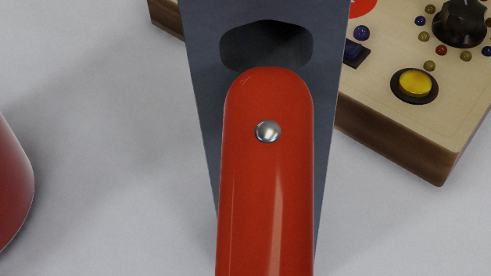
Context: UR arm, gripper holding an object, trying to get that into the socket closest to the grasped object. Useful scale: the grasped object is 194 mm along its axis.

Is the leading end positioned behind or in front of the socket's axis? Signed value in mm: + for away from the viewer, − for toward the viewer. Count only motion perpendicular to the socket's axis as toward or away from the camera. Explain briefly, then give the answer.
Leading end at [269, 70], socket at [266, 49]
Gap along the axis ≈ 6.7 mm
Pushed straight in, it lands at [268, 47]
Its miss has a component of 1.3 px toward the viewer
Scale that way ≈ 3.33 px/mm
Offset = 1.3 / 3.33 = 0.4 mm
Answer: -0.4
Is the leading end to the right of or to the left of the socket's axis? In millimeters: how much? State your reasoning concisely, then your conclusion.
Leading end at [269, 70], socket at [266, 49]
Gap along the axis ≈ 6.7 mm
Pushed straight in, it lands at [268, 47]
Its miss has a component of 1.9 px to the right
Scale that way ≈ 4.65 px/mm
Offset = 1.9 / 4.65 = 0.4 mm
Answer: 0.4 mm right
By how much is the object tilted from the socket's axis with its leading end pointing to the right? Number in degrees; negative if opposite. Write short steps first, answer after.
Leading end at [269, 70]
30 mm back along its center line: [265, 210]
If it were straight, that would be at [279, 198]
The difference has a component of 14.4 px to the left
At about 5.72 px/mm, that's 14.4 / 5.72 = 2.5 mm
Its tail end leans asin(2.5 / 30) = 5° that way, so its leading end points to the right
Answer: 5
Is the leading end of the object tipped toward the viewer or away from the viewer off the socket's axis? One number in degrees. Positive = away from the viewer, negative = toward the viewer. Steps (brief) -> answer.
Leading end at [269, 70]
30 mm back along its center line: [265, 210]
If it were straight, that would be at [279, 198]
The difference has a component of 13.6 px away from the viewer
At about 2.8 px/mm, that's 13.6 / 2.8 = 4.9 mm
Its tail end leans asin(4.9 / 30) = 9° that way, so its leading end points toward the viewer
Answer: -9
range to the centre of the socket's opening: 11.5 cm
